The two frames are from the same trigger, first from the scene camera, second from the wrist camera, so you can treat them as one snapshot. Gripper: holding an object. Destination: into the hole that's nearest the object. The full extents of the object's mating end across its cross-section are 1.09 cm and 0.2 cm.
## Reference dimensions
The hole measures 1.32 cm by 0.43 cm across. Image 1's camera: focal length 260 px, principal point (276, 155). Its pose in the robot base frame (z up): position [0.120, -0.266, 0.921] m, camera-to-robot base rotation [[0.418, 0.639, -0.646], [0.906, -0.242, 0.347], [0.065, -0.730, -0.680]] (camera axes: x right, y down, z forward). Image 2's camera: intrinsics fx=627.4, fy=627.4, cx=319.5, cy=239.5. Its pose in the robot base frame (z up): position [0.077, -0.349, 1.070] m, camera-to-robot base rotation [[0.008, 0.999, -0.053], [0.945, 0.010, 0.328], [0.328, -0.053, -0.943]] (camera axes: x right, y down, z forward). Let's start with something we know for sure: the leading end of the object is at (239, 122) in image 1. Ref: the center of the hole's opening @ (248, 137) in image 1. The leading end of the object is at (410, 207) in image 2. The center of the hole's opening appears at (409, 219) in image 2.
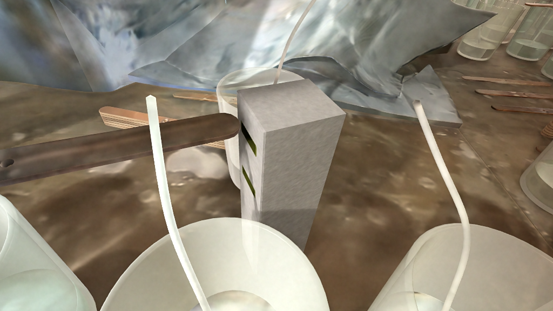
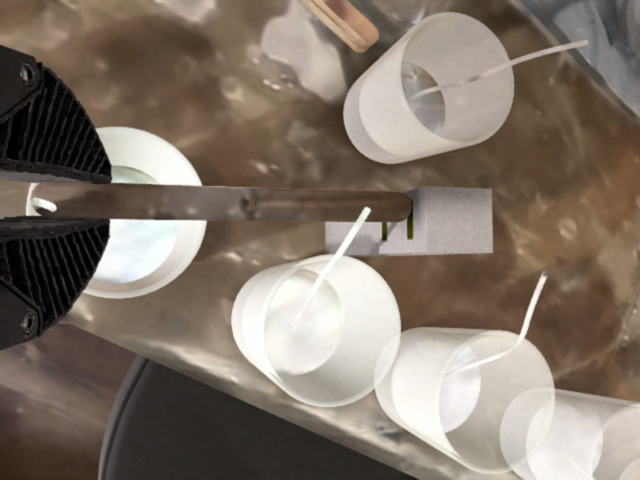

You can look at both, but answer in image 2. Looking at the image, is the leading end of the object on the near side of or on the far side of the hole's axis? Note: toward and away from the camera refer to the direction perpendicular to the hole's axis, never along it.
Near side

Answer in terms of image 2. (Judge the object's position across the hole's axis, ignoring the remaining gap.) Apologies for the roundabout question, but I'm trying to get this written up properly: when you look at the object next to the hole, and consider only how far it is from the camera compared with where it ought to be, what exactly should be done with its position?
Move it farther from the camera

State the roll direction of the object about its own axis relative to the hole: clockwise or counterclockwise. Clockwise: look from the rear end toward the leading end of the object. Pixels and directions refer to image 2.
Clockwise

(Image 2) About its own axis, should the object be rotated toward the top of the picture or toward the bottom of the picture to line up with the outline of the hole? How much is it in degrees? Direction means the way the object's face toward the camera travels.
Up, 7 deg

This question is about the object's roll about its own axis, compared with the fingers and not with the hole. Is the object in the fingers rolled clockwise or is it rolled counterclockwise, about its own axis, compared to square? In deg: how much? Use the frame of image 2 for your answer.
Clockwise, 1 deg

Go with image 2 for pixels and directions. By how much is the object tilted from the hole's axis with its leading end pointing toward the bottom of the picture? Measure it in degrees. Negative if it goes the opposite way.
0

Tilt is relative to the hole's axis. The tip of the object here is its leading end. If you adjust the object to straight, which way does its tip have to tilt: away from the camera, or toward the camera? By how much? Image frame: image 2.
Toward the camera, 2 degrees

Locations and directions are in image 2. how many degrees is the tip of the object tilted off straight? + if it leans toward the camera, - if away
-2°
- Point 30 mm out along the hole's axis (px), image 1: (149, 160)
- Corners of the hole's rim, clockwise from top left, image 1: (241, 121), (255, 145), (255, 155), (241, 131)
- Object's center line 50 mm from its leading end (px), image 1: (51, 157)
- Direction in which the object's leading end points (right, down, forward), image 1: [0.90, -0.23, 0.38]
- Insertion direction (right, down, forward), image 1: [0.91, -0.24, 0.35]
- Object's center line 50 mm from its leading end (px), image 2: (276, 204)
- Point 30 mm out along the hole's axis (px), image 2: (332, 217)
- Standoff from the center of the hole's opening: 1.4 mm
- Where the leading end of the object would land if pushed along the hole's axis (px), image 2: (414, 207)
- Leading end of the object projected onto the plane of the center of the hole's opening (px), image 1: (243, 121)
